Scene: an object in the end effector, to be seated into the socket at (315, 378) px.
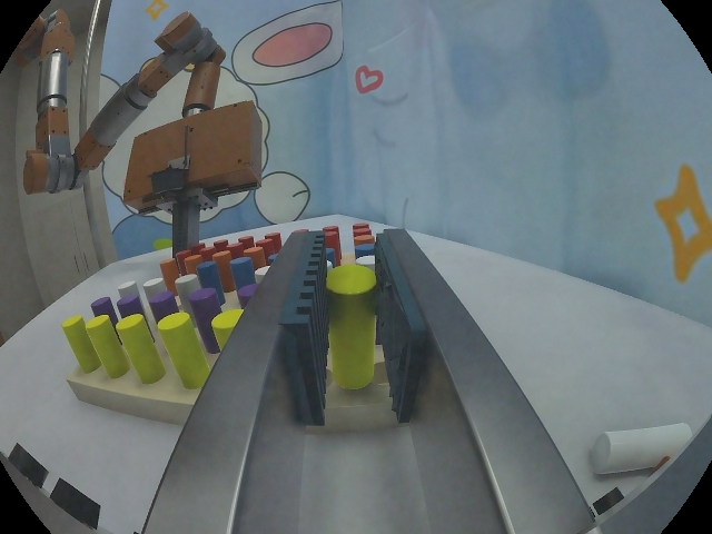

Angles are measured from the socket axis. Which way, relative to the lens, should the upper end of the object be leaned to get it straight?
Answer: Away from the lens
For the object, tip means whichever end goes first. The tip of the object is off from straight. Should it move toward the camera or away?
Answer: toward
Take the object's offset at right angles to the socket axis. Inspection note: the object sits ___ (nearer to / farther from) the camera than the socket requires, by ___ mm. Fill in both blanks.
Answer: Nearer to, 7.1 mm
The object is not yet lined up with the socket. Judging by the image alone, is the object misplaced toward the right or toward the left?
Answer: Toward the right
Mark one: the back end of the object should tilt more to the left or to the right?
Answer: left
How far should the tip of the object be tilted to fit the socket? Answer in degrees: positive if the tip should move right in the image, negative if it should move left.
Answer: +2°
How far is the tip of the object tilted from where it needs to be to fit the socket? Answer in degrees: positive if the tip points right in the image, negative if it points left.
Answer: -2°
